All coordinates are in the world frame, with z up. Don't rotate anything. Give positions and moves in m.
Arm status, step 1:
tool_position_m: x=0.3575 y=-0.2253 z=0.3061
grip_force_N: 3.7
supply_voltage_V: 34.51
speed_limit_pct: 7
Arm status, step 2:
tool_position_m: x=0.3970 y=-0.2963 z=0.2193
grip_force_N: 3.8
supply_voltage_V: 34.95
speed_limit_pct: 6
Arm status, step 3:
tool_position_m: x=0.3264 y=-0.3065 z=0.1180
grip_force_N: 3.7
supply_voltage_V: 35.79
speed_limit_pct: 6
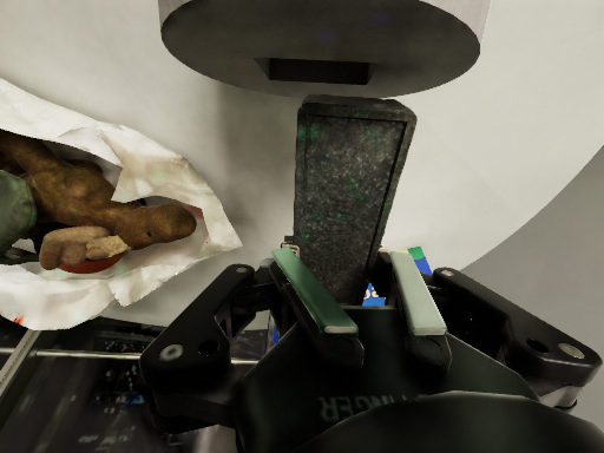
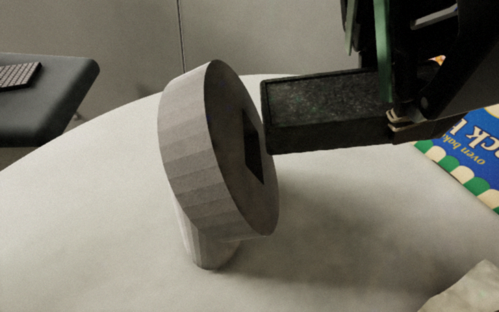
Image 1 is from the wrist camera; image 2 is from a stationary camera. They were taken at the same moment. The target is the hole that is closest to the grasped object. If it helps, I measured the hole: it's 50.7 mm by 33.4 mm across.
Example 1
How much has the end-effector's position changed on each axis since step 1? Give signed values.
x=-0.0311 y=-0.0812 z=-0.1881

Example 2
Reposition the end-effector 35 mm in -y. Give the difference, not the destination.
x=0.0000 y=-0.0350 z=0.0000
